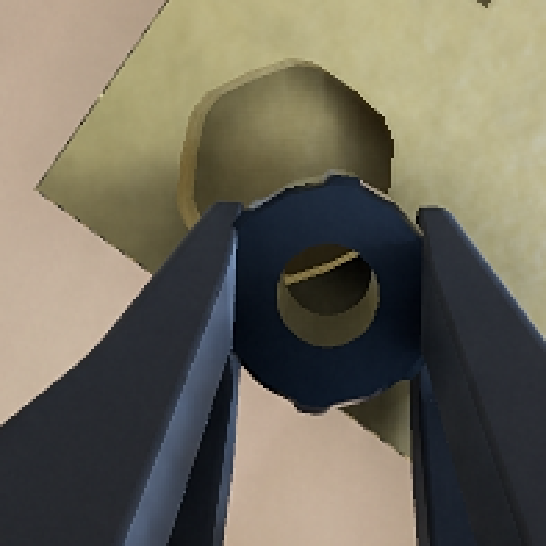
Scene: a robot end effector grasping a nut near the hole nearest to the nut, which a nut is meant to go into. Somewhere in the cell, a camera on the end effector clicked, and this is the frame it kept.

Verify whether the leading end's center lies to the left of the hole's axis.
no
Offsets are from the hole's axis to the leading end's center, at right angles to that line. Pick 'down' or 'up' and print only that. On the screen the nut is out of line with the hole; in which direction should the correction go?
up
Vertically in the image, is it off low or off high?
Low
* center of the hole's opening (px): (284,171)
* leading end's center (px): (328,270)
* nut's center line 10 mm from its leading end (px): (327,285)
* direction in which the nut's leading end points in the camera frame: [-0.01, 0.08, 1.00]
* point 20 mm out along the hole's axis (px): (262,176)
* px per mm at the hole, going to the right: 9.1
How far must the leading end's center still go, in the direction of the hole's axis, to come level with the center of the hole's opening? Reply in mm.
Can't tell exactly from nearly end-on: roughly 0 to 4 mm. A side view would help.
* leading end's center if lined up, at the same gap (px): (282,171)
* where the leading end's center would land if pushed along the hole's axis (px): (329,268)
